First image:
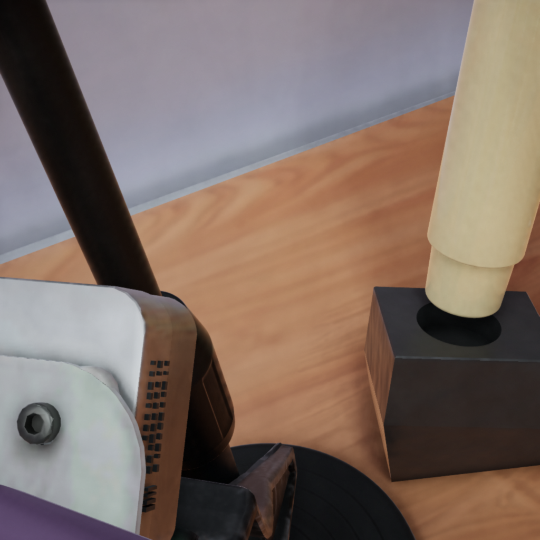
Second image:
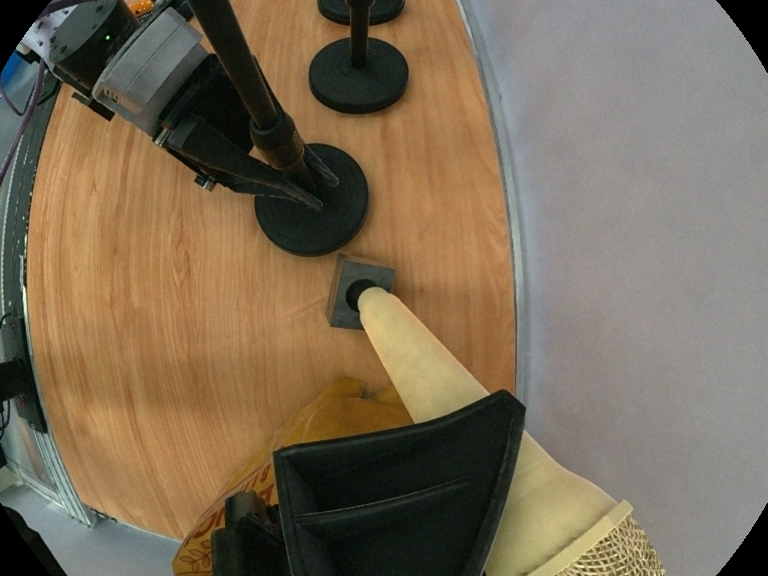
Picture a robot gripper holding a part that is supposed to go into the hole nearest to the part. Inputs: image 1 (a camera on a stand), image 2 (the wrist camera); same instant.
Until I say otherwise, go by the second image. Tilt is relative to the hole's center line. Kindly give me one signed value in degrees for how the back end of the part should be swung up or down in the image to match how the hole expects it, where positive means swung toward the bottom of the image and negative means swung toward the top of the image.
-2°

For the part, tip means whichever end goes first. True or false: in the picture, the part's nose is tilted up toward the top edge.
True

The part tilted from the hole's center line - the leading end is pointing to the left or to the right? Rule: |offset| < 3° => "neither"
neither

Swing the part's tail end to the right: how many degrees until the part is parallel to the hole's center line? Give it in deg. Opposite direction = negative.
1

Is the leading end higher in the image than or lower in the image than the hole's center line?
Lower

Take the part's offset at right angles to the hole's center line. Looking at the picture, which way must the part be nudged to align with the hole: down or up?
Up
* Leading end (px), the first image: [462, 298]
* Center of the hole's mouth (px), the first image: [458, 322]
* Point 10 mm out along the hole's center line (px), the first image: [464, 296]
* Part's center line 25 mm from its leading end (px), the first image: [478, 232]
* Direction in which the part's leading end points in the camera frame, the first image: [-0.11, 0.86, 0.50]
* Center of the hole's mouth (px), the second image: [362, 295]
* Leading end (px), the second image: [373, 301]
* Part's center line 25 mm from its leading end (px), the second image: [383, 315]
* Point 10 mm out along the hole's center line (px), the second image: [366, 300]
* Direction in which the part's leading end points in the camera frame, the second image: [-0.31, -0.35, 0.89]
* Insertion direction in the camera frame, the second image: [-0.32, -0.32, 0.89]
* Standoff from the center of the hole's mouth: 4.3 mm
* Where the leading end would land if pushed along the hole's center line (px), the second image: [371, 299]
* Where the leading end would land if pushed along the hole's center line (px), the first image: [460, 309]

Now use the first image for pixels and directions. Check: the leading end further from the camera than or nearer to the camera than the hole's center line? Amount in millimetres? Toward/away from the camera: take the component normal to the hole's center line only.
8.2 mm further

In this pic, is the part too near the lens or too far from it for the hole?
Too far
